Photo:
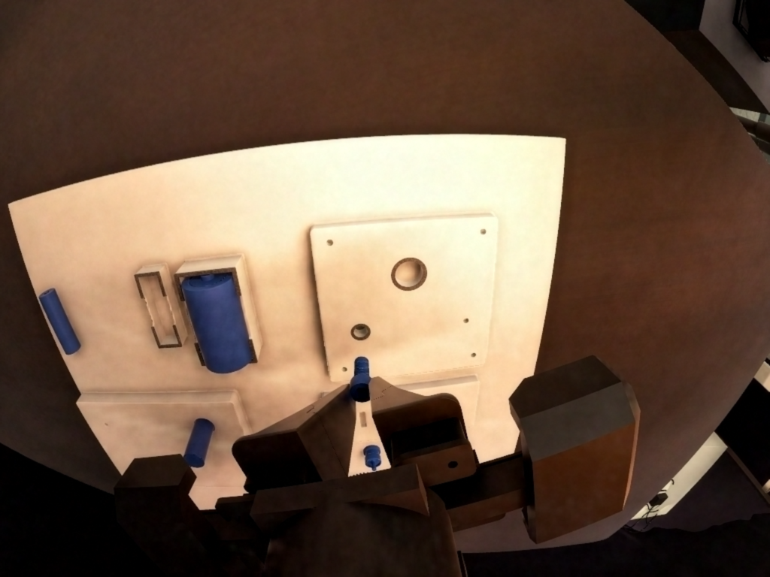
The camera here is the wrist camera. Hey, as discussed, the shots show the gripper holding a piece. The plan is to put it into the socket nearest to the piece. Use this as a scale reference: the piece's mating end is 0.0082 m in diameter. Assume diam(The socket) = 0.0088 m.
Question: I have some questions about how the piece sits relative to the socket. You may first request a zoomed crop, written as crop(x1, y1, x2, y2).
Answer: crop(280, 290, 400, 410)
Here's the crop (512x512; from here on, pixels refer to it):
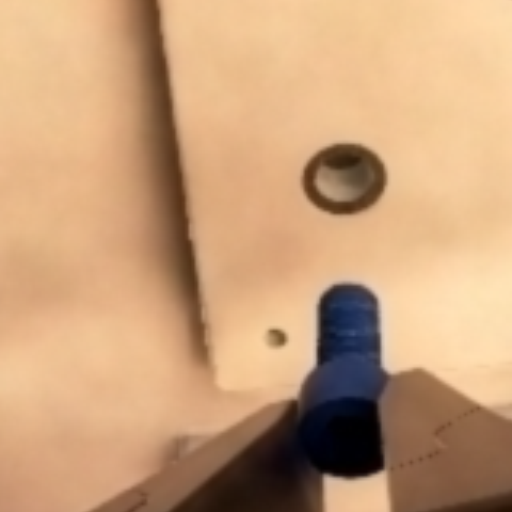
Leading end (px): (348, 305)
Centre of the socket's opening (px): (344, 179)
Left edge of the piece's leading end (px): (316, 308)
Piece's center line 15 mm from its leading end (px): (348, 373)
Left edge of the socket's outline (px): (315, 183)
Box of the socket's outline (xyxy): [315, 154, 373, 204]
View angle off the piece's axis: 34°
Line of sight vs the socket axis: 33°
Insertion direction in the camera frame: [-0.12, -0.44, 0.89]
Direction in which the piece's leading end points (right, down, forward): [-0.05, -0.40, 0.91]
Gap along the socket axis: 34.4 mm
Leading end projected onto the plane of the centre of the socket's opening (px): (332, 167)
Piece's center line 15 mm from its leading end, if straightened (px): (356, 377)
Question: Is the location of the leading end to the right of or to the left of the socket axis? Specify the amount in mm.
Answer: 1.5 mm left
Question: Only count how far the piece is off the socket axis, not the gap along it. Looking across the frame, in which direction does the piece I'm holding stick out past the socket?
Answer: To the left.
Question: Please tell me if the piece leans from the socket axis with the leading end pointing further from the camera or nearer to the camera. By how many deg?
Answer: 3° further
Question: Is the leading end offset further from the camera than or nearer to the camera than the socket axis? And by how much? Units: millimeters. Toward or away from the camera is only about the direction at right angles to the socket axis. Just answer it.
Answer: 2.5 mm nearer
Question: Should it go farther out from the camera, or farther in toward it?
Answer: Farther out from the camera, 2.5 mm.
